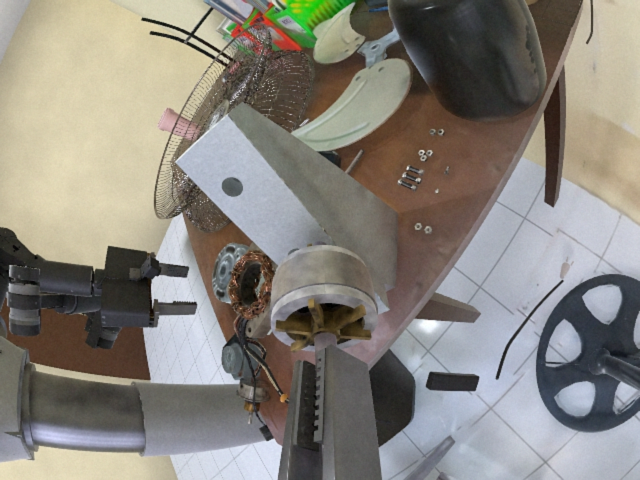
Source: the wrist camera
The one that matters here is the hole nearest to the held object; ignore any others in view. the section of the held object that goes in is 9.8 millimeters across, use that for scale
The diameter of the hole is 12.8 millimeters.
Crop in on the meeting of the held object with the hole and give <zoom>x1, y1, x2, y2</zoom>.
<zoom>260, 170, 380, 290</zoom>
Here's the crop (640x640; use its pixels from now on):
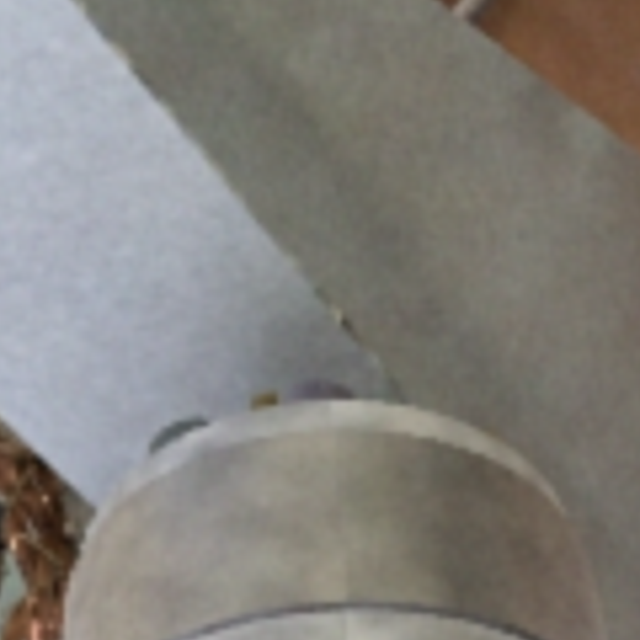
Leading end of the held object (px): (316, 412)
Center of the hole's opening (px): (199, 457)
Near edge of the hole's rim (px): (199, 418)
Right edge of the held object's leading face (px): (360, 413)
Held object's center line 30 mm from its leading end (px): (329, 610)
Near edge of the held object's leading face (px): (319, 379)
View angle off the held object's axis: 41 degrees
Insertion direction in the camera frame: [-0.01, -0.64, 0.77]
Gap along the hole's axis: 8 mm
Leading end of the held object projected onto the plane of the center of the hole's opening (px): (316, 369)
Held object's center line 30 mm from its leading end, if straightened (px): (318, 609)
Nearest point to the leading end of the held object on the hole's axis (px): (196, 501)
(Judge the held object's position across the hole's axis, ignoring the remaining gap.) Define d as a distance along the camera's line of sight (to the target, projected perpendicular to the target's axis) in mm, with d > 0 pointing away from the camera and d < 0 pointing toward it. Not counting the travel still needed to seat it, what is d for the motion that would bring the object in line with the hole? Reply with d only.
15
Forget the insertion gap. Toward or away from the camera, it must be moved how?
Away from the camera
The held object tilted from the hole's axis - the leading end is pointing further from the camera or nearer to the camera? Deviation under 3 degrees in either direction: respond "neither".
neither
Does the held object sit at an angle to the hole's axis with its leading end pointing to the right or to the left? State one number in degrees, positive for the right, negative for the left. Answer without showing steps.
-2
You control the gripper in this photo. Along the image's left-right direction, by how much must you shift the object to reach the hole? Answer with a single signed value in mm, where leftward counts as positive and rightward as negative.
+14 mm
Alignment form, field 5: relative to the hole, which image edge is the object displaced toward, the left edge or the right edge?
Right edge
